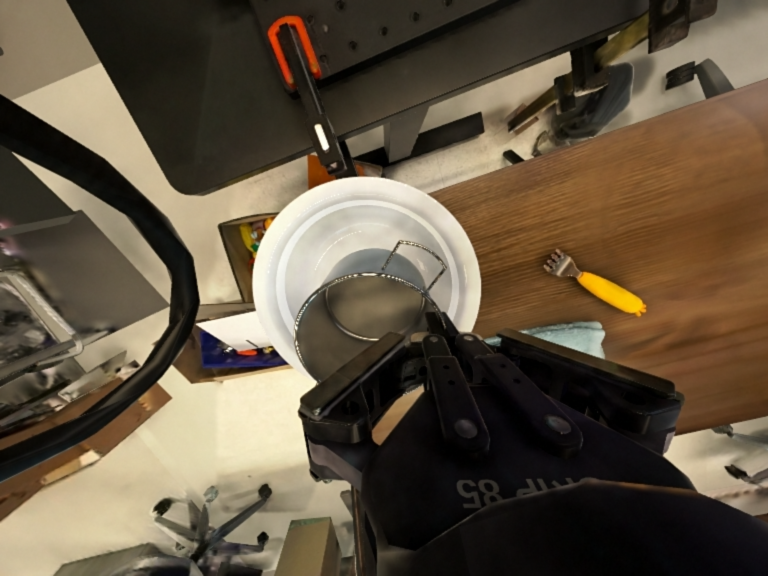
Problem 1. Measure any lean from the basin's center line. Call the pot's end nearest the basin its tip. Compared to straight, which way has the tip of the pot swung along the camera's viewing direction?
Toward the camera
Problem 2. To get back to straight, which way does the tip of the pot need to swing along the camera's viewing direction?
Away from the camera
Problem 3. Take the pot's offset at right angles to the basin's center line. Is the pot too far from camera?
No
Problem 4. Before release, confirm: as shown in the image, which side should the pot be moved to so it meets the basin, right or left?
Left
